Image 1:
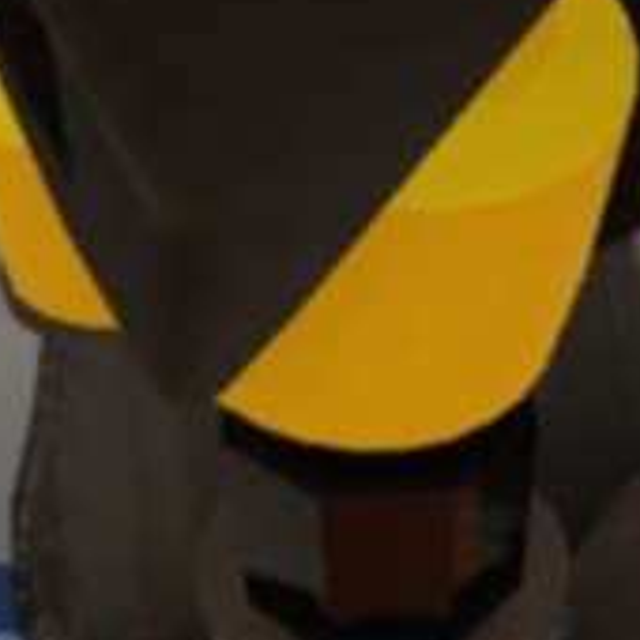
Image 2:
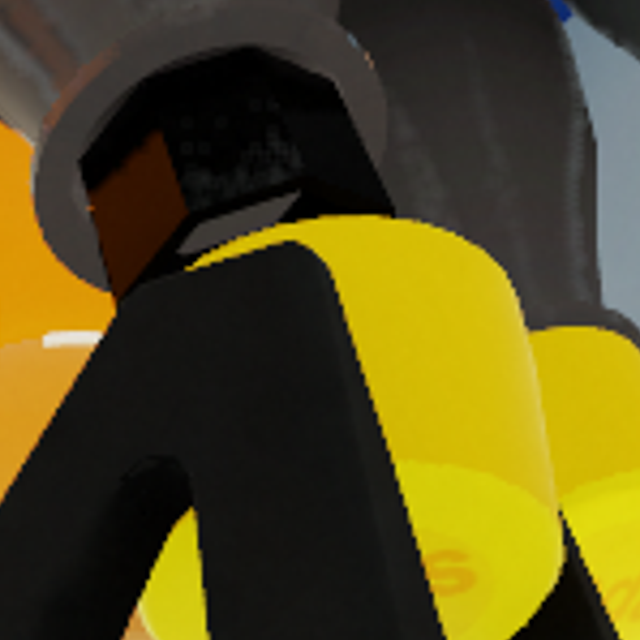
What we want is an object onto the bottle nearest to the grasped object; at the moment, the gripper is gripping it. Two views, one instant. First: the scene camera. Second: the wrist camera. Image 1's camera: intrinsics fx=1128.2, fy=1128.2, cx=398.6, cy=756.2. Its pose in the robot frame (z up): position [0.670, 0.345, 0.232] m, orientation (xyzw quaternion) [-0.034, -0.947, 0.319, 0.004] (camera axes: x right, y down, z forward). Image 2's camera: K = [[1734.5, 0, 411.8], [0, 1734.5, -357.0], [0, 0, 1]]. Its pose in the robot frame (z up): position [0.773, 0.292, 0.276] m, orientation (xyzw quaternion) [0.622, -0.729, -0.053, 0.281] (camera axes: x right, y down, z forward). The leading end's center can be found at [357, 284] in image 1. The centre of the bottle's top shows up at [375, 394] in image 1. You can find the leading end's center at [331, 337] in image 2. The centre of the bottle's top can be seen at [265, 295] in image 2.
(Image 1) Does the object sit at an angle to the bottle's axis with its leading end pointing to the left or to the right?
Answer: left

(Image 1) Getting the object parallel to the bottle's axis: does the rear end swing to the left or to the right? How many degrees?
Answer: 7° left

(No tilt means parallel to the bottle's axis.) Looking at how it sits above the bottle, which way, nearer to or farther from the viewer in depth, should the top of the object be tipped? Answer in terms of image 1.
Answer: Away from the viewer

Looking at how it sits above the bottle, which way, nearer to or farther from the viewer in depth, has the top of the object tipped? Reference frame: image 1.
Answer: Toward the viewer

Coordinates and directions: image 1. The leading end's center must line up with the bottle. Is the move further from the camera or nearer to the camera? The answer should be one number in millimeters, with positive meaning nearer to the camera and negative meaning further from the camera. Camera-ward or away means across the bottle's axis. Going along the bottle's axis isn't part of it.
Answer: 3

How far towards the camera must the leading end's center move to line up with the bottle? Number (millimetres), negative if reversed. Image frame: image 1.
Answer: 3
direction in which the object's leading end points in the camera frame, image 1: [-0.12, 0.40, 0.91]
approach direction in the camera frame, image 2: [-0.34, -0.43, 0.84]
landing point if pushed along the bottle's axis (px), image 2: [305, 273]
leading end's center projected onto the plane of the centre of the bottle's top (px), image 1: [361, 367]
